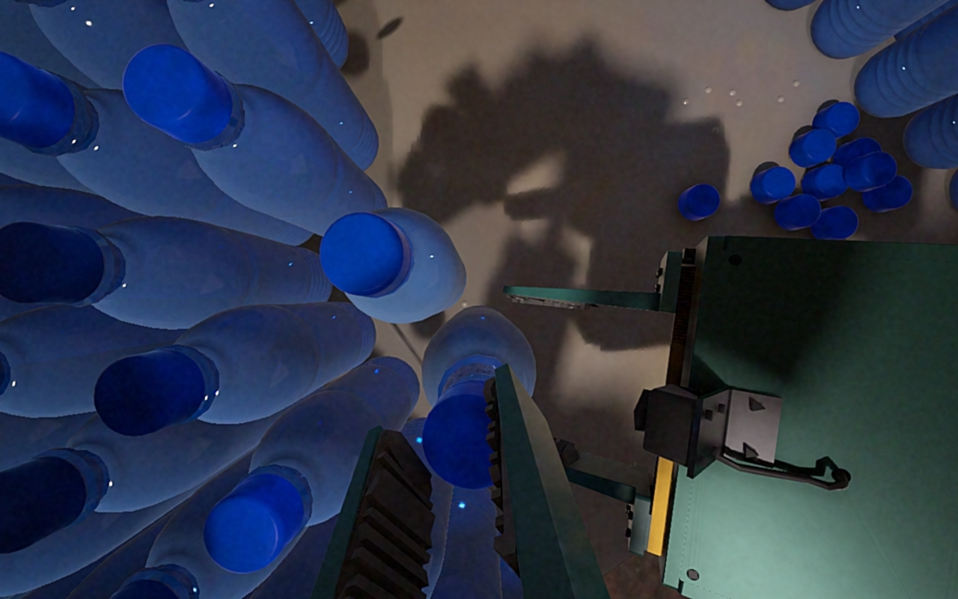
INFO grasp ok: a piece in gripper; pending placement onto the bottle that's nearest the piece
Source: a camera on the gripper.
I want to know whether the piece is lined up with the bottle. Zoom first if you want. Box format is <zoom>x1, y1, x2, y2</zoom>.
<zoom>380, 340, 540, 500</zoom>
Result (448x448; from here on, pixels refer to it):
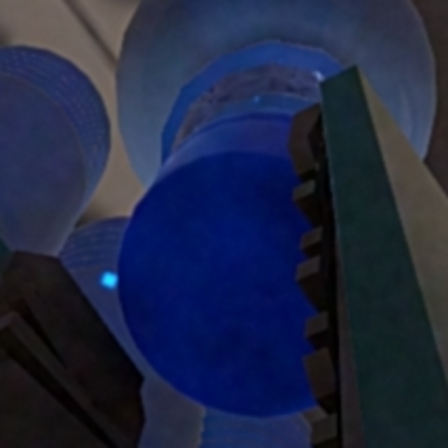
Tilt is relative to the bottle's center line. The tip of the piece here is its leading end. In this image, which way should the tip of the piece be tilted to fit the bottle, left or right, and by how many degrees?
Left, 10.1 degrees
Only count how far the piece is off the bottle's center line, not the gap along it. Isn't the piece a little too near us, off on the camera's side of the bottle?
No
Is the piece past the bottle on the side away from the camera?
Yes
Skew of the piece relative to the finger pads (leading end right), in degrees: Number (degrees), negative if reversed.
0.3
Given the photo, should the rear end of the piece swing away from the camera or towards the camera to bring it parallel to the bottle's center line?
Towards
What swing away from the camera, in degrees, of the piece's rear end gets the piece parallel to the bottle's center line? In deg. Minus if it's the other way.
-4.8
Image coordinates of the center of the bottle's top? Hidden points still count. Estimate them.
[274, 194]
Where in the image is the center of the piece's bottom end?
[269, 235]
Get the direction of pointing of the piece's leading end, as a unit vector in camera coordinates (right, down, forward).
[0.18, -0.09, 0.98]
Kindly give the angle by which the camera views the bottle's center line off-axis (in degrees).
17.8 deg
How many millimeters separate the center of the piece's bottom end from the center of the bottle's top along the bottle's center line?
6 mm
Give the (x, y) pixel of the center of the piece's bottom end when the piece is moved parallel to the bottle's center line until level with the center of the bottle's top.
[269, 218]
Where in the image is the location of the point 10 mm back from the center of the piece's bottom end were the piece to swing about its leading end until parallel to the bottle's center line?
[268, 269]
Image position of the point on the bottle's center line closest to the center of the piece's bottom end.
[274, 209]
